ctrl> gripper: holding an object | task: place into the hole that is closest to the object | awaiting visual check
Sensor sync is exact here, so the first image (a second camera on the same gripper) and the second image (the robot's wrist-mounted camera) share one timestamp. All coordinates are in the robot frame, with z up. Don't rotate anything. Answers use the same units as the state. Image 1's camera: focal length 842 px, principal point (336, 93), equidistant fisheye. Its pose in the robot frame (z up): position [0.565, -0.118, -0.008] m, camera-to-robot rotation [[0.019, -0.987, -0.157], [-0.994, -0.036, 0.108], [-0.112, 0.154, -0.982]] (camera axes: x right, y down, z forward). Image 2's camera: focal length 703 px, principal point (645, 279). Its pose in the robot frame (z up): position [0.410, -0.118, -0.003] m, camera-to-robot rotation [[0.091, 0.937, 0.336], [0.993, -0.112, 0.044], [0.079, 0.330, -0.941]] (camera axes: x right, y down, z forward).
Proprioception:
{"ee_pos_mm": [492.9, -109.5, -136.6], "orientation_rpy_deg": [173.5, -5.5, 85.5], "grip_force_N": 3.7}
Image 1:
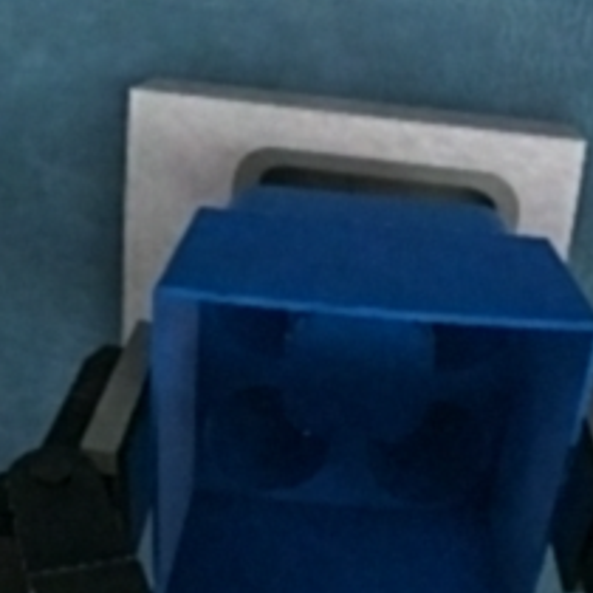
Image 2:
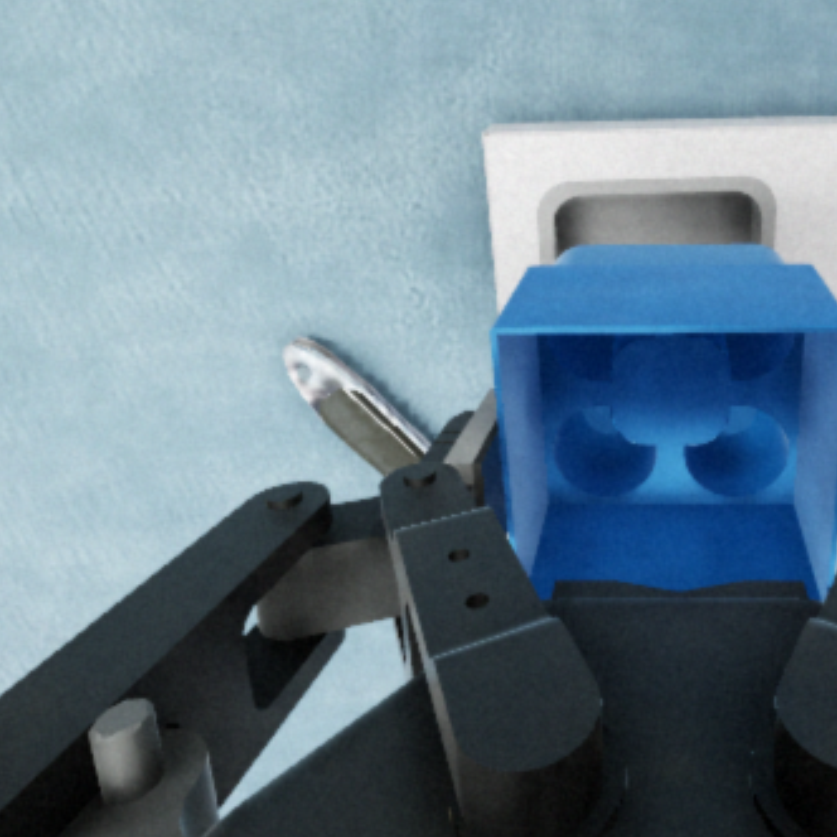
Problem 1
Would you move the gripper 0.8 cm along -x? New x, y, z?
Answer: [484.9, -109.5, -136.6]
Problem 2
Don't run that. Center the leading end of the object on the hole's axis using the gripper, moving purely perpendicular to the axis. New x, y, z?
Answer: [487.6, -108.8, -136.6]
